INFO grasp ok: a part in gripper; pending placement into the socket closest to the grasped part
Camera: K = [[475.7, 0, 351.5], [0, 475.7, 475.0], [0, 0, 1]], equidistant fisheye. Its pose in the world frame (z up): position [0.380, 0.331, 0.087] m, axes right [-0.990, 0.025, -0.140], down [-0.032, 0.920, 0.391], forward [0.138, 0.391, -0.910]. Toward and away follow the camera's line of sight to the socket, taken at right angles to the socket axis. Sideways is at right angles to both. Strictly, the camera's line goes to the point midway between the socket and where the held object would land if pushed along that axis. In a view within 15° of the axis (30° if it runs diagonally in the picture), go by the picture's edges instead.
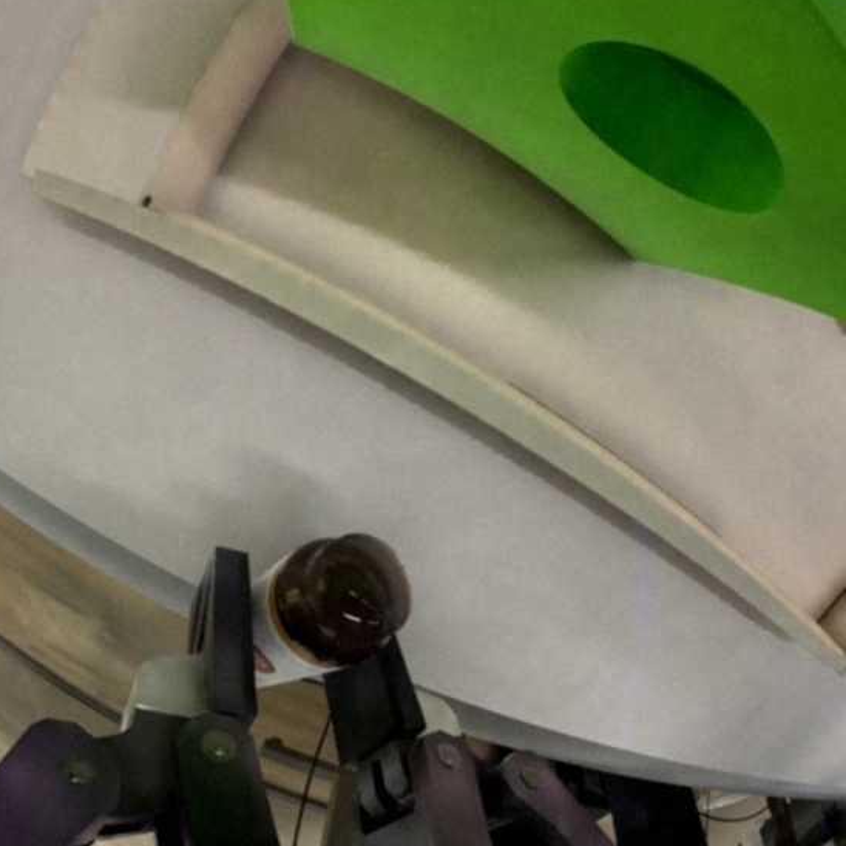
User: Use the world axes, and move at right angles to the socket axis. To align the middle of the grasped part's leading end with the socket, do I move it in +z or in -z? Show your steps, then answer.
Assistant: Move right ≈ 1.6 mm, along [-0.84, 0.48, 0.27]
Move away from the camera ≈ -10.6 mm, along [-0.23, 0.13, -0.96]
z: 1.6 × 0.27 + -10.6 × -0.96 = 10.6 mm
Answer: +z
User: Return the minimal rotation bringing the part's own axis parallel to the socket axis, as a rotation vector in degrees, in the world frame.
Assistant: [21, -12, 10]
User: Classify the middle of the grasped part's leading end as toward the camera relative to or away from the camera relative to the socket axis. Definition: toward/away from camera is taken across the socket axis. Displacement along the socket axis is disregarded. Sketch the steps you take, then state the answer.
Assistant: Leading end at [368, 584], socket at [669, 133]
Gap along the axis ≈ 76.3 mm
Pushed straight in, it lands at [641, 158]
Its miss has a component of 36.0 px away from the camera
Scale that way ≈ 3.4 px/mm
Offset = 36.0 / 3.4 = 10.6 mm
Answer: Away
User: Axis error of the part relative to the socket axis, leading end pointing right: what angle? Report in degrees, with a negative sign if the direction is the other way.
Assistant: 16
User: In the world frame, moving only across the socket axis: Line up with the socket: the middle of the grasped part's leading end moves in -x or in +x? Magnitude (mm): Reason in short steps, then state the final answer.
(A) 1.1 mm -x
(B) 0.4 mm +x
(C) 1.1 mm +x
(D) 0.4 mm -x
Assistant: Move right ≈ 1.6 mm, along [-0.84, 0.48, 0.27]
Move away from the camera ≈ -10.6 mm, along [-0.23, 0.13, -0.96]
x: 1.6 × -0.84 + -10.6 × -0.23 = 1.1 mm
Answer: C
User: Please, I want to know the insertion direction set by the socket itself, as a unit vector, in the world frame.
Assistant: [-0.49, -0.87, 0.00]
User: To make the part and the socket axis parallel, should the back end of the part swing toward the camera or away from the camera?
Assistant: Toward
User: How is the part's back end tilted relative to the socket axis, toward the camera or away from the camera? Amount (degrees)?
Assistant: Away, 21°
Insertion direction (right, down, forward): [0.47, -0.78, -0.41]
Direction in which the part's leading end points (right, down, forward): [0.51, -0.46, -0.73]
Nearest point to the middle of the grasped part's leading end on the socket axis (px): [352, 623]
